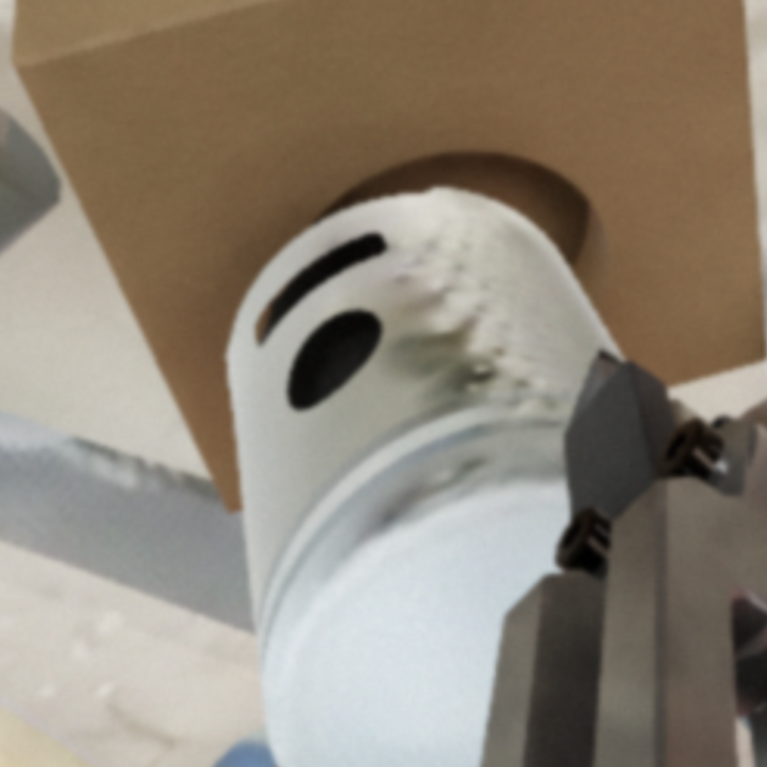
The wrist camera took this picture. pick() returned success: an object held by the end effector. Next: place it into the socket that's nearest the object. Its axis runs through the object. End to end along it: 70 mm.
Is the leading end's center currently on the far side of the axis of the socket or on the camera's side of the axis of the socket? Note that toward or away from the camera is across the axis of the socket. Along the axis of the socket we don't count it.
camera's side
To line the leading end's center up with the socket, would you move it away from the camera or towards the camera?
away
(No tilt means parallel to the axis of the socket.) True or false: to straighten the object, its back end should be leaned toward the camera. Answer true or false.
false
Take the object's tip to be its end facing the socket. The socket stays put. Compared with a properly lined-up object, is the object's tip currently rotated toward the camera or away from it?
The tip is rotated 11.3° away from the camera.
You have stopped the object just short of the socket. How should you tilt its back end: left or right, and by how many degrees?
Left, 3.0°
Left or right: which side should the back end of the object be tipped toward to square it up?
Left
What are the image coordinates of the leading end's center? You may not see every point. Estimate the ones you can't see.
[409, 349]
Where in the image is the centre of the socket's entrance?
[451, 286]
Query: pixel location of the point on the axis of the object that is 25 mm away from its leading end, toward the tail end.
[442, 447]
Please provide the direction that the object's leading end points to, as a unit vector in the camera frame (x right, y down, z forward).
[-0.21, -0.44, 0.87]
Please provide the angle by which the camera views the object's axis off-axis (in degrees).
35.0
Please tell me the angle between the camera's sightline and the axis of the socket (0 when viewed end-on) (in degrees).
44.3
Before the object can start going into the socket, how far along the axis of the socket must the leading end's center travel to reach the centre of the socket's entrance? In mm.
22.1 mm
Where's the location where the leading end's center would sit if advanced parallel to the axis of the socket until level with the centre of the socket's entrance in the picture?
[386, 255]
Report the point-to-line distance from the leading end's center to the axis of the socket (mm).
14.2
